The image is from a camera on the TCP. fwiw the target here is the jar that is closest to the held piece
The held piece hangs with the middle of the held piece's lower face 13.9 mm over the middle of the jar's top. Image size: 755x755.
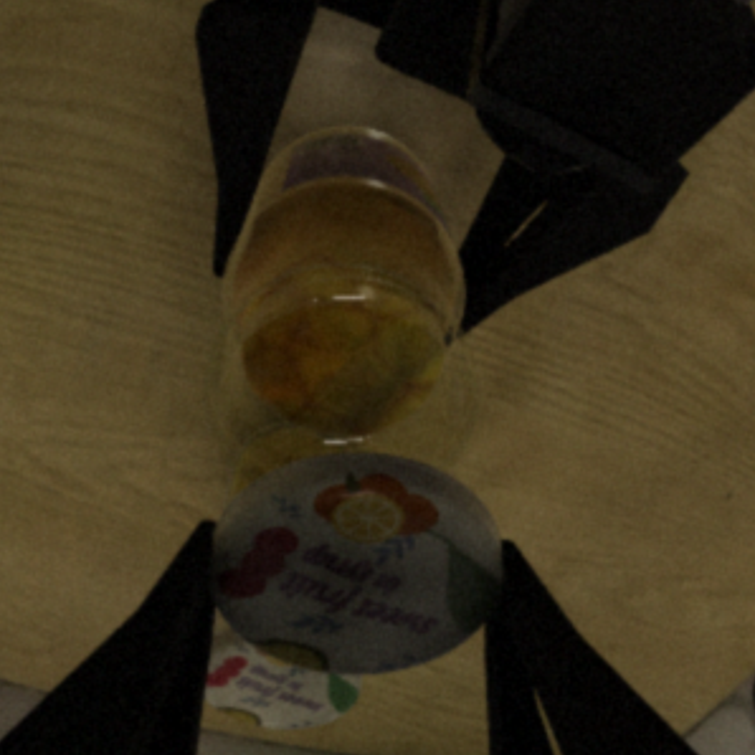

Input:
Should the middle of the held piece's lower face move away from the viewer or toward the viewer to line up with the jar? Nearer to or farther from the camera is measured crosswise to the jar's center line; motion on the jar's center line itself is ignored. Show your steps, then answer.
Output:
Leading end at (356, 564), jar at (340, 416)
Gap along the axis ≈ 13.9 mm
Pushed straight on, it lands at (355, 517)
Its miss has a component of 100.9 px away from the viewer
Scale that way ≈ 3.75 px/mm
Offset = 100.9 / 3.75 = 26.9 mm
Answer: toward
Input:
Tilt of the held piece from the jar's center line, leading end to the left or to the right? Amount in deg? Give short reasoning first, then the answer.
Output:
Leading end at (356, 564)
10 mm back along its center line: (356, 601)
If it were straight, that would be at (356, 601)
The difference has a component of 0.1 px to the left
At about 5.14 px/mm, that's 0.1 / 5.14 = 0.0 mm
Its rear end leans asin(0.0 / 10) = 0° that way
Answer: 0 degrees
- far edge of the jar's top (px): (341, 518)
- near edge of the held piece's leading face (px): (357, 449)
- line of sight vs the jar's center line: 35 degrees
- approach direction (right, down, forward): [-0.02, -0.64, 0.77]
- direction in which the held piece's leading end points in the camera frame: [-0.01, -0.64, 0.77]
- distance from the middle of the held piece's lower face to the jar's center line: 27.1 mm
